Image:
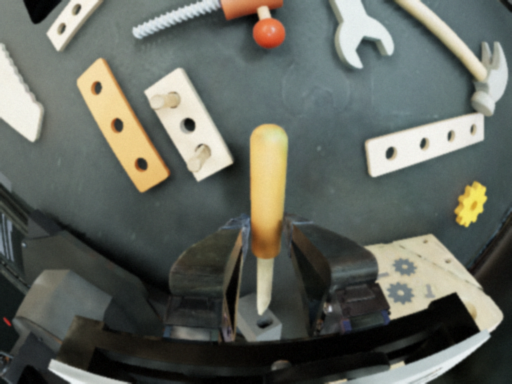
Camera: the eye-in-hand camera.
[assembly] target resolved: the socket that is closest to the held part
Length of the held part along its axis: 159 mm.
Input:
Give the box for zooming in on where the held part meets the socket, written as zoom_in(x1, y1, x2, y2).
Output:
zoom_in(200, 250, 300, 350)
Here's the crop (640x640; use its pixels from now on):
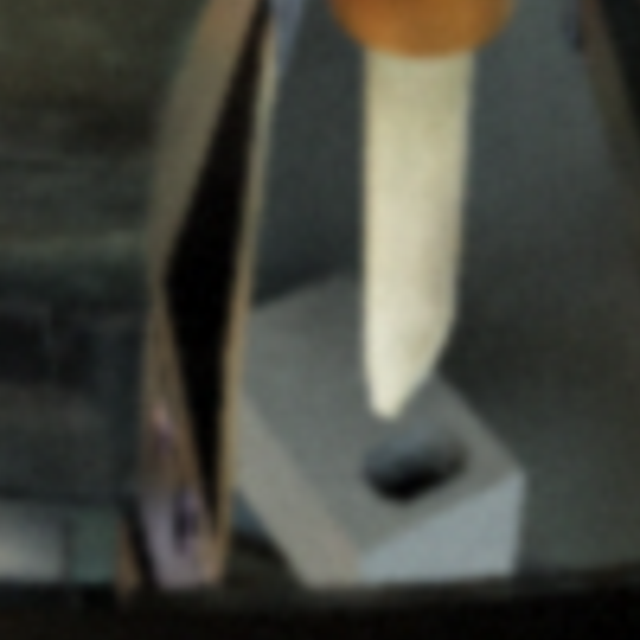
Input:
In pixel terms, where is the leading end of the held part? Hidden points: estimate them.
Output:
(405, 385)
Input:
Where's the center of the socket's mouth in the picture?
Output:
(415, 462)
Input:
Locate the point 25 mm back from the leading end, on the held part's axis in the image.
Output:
(410, 283)
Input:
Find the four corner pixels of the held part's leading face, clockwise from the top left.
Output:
(416, 349), (438, 359), (394, 421), (372, 410)
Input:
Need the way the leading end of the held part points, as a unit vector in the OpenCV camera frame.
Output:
[0.00, 0.88, 0.48]
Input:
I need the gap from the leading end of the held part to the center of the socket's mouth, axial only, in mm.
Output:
10.8
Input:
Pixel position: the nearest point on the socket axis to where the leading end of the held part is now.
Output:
(416, 420)
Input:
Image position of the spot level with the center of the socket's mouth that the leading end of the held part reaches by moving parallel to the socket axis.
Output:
(404, 428)
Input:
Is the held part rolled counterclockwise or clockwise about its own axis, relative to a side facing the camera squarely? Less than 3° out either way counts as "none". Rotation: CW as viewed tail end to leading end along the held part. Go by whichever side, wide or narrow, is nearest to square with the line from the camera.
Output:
clockwise
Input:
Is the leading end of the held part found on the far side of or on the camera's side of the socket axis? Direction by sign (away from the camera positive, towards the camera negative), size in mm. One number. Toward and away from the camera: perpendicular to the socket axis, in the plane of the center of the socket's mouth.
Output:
6.2
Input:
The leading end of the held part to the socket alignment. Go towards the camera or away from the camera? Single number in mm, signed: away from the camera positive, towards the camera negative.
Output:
-6.2
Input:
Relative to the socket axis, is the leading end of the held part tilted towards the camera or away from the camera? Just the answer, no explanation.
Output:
away
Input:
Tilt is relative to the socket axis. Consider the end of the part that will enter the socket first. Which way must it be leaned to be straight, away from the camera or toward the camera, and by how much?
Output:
Toward the camera, 5°
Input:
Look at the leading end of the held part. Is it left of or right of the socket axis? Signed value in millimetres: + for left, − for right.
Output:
1.7
